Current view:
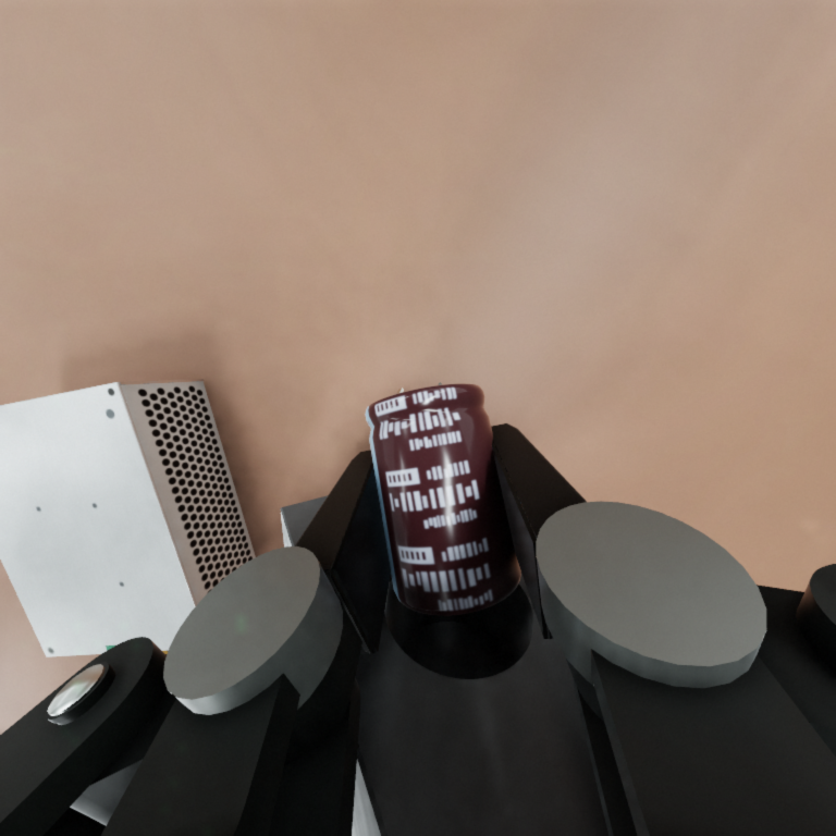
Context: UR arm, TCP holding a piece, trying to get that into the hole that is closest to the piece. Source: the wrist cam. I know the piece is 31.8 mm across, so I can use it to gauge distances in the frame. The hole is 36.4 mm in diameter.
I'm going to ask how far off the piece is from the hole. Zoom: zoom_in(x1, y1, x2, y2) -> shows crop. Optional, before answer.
zoom_in(300, 330, 780, 810)
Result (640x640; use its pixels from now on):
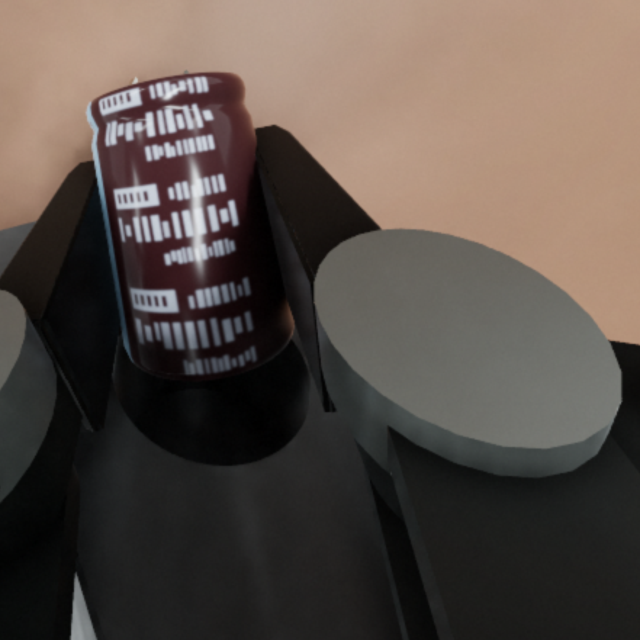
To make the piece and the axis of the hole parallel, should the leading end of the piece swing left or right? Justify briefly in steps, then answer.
Leading end at (208, 330)
50 mm back along its center line: (160, 75)
If it were straight, that would be at (213, 62)
The difference has a component of 57.4 px left
At about 5.42 px/mm, that's 57.4 / 5.42 = 10.6 mm
Its tail end leans asin(10.6 / 50) = 12° that way, so its leading end points right
=> Left
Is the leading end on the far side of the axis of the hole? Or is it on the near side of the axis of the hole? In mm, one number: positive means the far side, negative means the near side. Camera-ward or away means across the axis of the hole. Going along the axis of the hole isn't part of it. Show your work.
Leading end at (208, 330), hole at (207, 357)
Gap along the axis ≈ 5.8 mm
Pushed straight in, it lands at (207, 356)
Its miss has a component of 0.8 px to the far side
Scale that way ≈ 4.33 px/mm
Offset = 0.8 / 4.33 = 0.2 mm
=> 0.2
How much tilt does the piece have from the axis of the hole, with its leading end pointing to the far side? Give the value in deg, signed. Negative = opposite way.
-15
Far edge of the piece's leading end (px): (212, 295)
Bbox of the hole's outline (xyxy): [112, 294, 310, 465]
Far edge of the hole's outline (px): (208, 295)
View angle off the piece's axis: 65°
